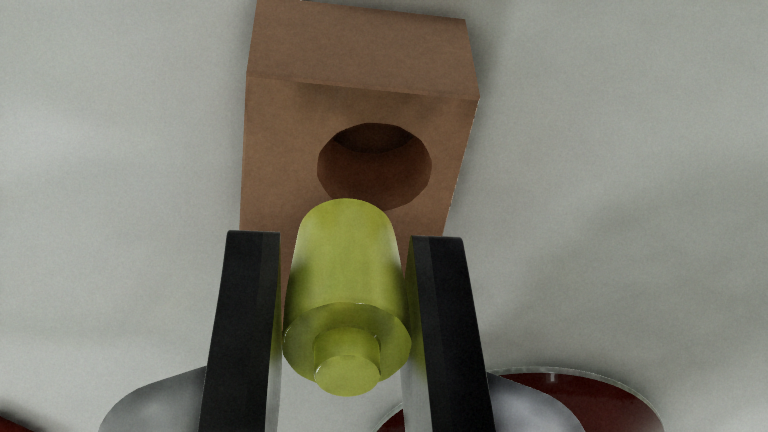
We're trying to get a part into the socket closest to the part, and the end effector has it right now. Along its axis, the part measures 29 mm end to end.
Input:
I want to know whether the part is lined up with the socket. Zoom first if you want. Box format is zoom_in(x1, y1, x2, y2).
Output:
zoom_in(130, 12, 550, 432)
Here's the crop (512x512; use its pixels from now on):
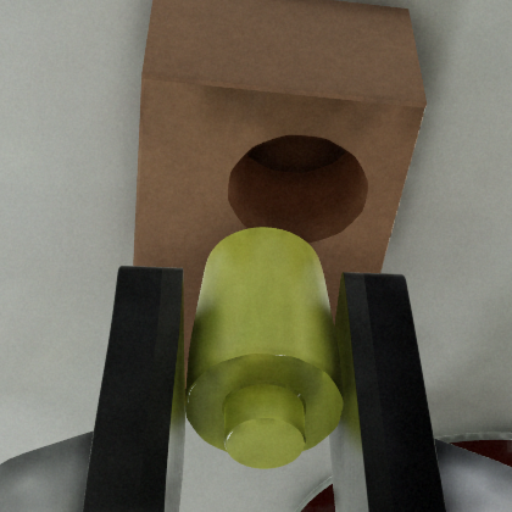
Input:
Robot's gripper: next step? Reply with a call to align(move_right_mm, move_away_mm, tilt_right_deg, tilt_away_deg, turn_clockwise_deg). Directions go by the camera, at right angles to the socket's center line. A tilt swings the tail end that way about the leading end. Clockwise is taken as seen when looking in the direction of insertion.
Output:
align(4.9, 0.4, 0, 4, 0)
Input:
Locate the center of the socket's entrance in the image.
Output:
(297, 191)
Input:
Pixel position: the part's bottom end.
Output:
(263, 271)
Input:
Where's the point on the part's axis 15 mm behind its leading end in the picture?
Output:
(263, 353)
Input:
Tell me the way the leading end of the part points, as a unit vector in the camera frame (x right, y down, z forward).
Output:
[-0.04, -0.64, 0.77]
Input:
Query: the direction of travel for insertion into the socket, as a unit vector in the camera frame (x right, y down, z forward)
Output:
[-0.03, -0.69, 0.73]
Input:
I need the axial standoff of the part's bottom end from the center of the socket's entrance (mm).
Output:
16.4
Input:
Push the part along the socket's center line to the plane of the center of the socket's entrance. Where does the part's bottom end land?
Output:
(263, 190)
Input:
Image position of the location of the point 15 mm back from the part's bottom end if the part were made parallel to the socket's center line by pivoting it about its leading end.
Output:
(263, 358)
